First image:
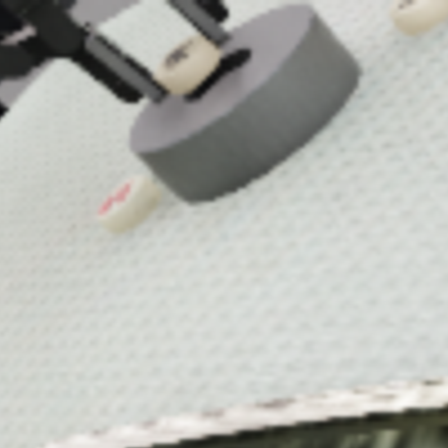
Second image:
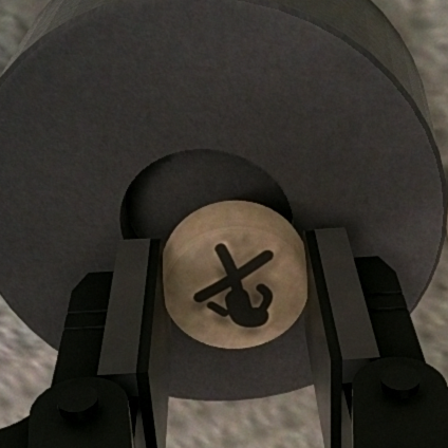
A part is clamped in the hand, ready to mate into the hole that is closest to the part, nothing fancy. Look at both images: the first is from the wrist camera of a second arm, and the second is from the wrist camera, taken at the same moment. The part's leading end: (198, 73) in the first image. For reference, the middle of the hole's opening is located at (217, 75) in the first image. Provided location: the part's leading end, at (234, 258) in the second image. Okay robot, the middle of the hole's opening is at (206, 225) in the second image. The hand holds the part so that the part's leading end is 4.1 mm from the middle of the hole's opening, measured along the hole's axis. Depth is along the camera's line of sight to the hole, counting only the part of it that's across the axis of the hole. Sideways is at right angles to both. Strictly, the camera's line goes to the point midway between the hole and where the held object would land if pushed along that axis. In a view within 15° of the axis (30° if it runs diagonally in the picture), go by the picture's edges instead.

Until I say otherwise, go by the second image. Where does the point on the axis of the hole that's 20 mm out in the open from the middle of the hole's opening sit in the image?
(196, 295)
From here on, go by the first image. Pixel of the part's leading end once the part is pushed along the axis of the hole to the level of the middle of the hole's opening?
(205, 80)
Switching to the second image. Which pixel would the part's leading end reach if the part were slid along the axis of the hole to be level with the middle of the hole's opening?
(235, 244)
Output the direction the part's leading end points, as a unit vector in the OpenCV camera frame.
[-0.08, -0.52, 0.85]
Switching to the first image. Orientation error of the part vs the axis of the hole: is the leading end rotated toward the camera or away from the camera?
Away
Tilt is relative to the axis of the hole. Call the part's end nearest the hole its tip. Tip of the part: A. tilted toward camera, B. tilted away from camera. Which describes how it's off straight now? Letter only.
B
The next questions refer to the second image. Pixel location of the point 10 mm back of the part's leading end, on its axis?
(236, 291)
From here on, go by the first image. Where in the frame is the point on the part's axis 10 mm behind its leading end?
(178, 56)
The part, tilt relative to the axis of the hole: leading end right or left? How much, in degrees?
Right, 5°
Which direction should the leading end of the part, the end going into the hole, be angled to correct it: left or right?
left
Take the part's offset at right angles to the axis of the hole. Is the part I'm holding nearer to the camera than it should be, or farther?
It's farther than it should be.
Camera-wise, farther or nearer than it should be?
Farther
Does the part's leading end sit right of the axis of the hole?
No
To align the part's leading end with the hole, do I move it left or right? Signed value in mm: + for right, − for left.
5
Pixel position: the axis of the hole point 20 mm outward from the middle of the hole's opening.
(182, 37)
